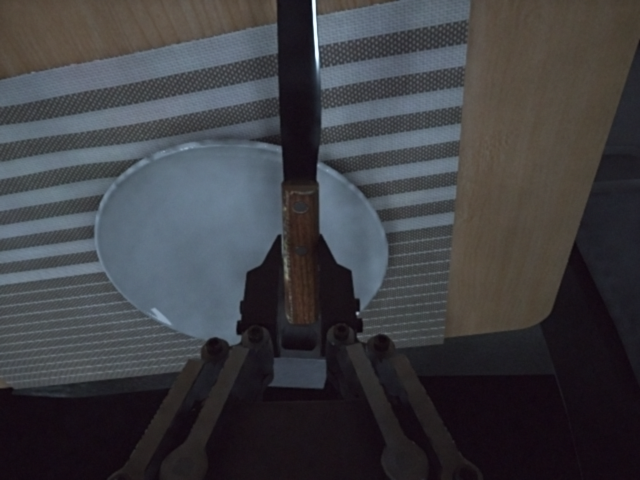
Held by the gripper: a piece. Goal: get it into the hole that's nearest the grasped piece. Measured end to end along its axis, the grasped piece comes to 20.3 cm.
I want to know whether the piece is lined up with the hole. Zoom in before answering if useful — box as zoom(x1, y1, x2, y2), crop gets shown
zoom(210, 190, 410, 390)
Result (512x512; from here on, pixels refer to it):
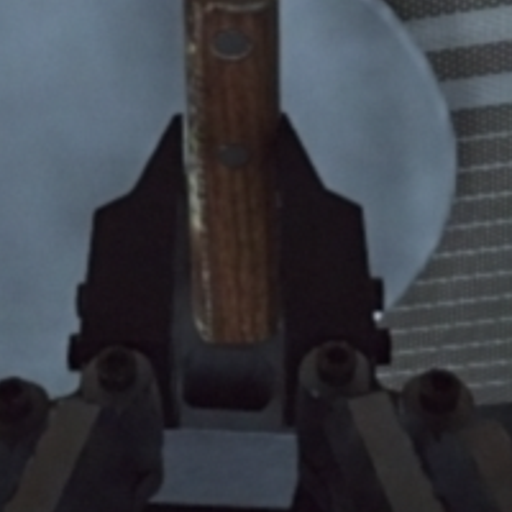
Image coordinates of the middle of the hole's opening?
[226, 379]
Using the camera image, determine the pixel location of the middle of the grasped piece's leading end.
[237, 323]
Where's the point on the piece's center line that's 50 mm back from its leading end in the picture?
[235, 179]
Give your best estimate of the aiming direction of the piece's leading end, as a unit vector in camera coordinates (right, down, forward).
[-0.02, 0.68, 0.73]
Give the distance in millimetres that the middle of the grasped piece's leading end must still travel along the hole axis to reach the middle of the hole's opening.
27.2 mm
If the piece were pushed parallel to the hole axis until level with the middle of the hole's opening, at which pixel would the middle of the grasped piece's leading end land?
[225, 391]
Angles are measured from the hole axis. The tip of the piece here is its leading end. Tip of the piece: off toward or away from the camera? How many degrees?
Away, 5°
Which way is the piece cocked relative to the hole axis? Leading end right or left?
Right
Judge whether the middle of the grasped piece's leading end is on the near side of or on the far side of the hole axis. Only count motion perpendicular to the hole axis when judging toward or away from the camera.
Near side
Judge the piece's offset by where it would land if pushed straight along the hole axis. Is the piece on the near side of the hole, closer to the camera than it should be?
Yes
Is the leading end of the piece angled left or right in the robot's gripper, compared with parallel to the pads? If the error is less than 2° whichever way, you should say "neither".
neither
